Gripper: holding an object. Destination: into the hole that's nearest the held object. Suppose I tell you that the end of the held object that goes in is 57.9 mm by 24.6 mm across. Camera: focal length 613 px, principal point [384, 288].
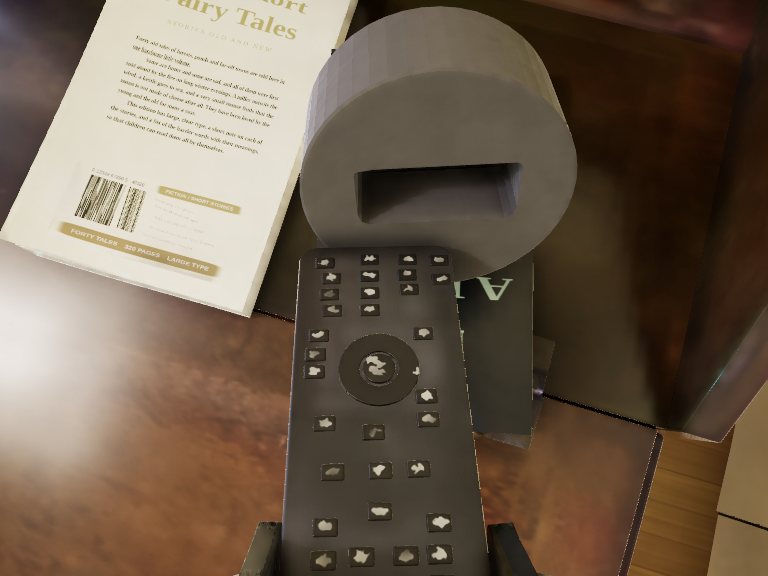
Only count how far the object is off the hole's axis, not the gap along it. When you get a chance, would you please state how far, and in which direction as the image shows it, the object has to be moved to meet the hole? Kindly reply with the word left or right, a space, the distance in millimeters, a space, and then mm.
right 25.0 mm
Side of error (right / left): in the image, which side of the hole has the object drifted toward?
Left
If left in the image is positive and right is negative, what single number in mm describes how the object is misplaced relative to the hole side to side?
+25.0 mm
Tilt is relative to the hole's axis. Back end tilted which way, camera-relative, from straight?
Away from the camera.
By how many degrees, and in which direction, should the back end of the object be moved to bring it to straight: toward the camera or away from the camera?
4°, toward the camera
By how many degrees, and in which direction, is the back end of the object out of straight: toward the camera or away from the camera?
4°, away from the camera
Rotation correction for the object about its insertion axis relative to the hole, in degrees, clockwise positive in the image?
-3
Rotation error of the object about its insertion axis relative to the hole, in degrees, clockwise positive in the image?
+3
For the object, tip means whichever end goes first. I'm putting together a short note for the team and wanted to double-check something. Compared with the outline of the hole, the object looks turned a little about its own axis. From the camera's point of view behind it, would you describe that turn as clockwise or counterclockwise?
Clockwise
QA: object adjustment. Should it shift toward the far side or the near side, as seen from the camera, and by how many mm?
Near side, 32.3 mm
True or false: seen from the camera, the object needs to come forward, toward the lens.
True
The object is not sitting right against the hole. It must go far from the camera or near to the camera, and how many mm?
Near to the camera, by 32.3 mm.
